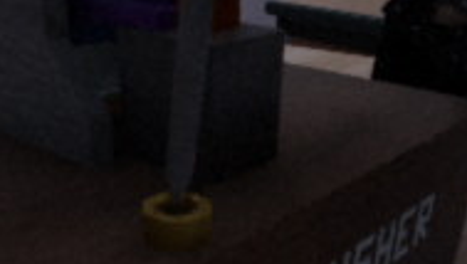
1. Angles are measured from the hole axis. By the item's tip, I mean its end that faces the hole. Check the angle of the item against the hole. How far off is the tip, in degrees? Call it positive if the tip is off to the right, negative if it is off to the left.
-6°

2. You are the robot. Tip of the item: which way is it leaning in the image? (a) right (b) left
b

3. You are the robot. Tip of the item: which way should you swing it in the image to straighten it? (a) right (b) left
a

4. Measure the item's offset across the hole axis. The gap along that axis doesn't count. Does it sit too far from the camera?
No.

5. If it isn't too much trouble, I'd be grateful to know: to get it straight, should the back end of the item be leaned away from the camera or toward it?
Away
